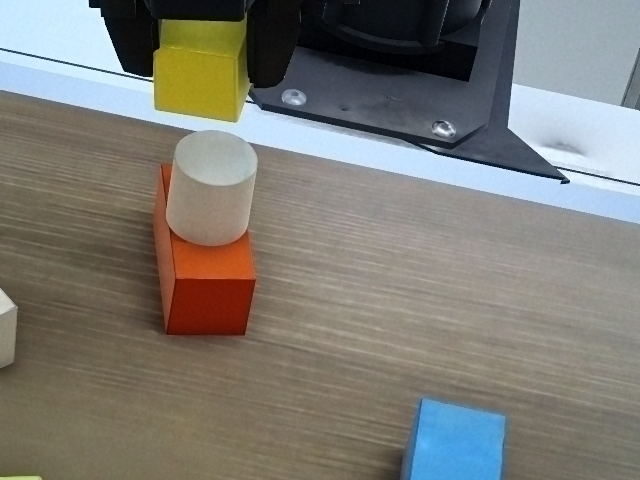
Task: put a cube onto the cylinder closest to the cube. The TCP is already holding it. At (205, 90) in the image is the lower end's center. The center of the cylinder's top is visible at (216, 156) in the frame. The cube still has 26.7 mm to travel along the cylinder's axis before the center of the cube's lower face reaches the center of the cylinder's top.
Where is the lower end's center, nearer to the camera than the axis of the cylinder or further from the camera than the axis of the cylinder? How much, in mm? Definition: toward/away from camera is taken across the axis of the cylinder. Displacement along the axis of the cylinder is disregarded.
3 mm further
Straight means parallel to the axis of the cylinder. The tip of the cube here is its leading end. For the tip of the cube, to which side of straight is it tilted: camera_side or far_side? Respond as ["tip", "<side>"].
["tip", "far_side"]
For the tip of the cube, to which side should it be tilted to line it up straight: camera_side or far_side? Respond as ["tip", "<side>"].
["tip", "camera_side"]
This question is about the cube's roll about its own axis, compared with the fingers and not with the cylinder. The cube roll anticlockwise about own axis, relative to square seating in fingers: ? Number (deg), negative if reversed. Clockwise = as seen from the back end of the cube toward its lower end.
-11
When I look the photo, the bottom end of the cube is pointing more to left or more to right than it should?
right
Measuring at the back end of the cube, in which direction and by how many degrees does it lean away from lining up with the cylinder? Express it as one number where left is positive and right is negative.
+7°
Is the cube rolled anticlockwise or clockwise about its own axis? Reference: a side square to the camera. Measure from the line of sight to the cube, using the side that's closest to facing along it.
clockwise
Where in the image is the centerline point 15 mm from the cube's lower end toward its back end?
(205, 56)
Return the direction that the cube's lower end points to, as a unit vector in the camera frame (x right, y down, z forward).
[-0.04, 0.71, 0.70]
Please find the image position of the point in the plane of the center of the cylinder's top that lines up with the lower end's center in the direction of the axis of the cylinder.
(197, 148)
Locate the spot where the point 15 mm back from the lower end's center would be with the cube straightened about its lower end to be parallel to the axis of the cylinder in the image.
(210, 56)
